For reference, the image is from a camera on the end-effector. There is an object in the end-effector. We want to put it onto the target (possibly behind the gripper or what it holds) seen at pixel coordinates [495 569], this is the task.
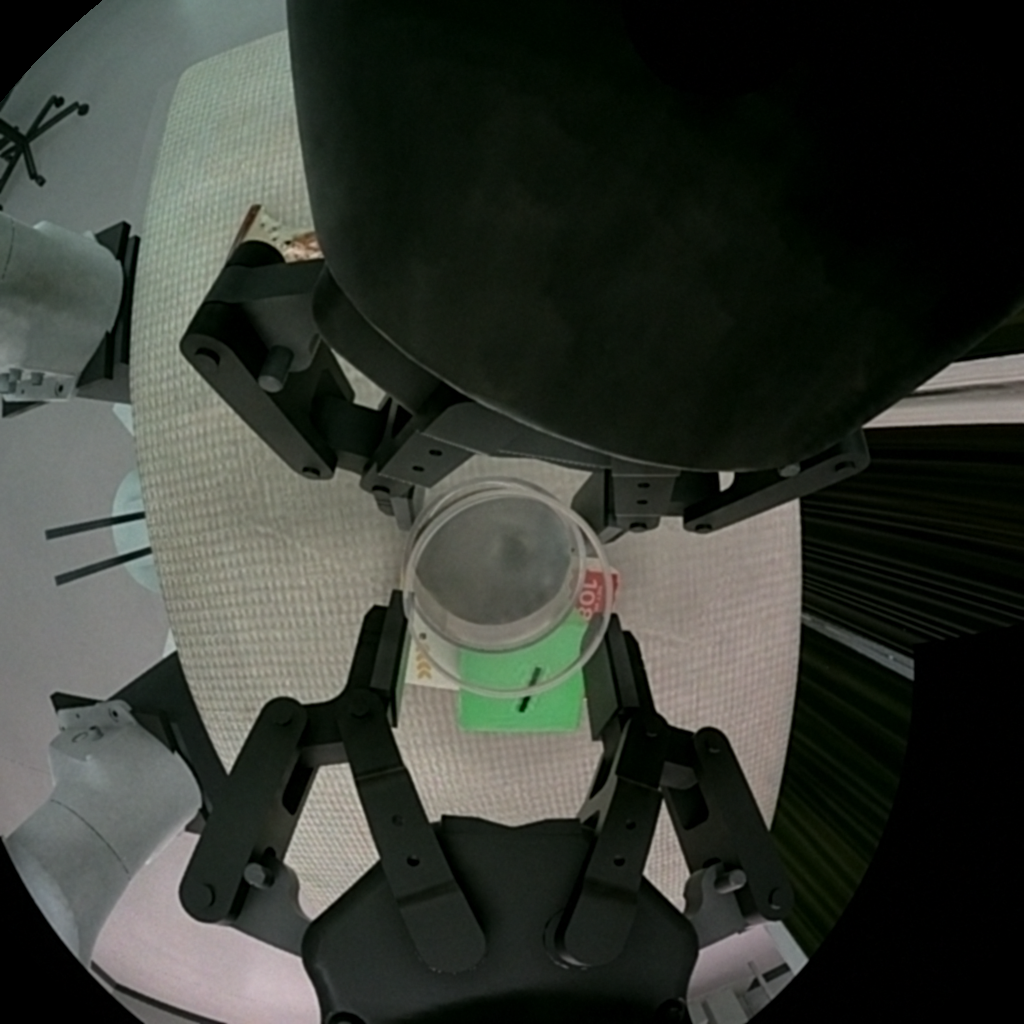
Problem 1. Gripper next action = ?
Swing the object's rear end 5° left and 9° to the far side, pivoting on its leading end. Move the object 0.2 cm left and 0.7 cm to the near side. Then push it straight on.
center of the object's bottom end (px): (508,593)
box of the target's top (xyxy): [402, 474, 587, 655]
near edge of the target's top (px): (468,478)
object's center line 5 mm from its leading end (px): (511,595)
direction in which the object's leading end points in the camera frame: [-0.15, 0.07, 0.99]
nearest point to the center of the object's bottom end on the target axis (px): (497,575)
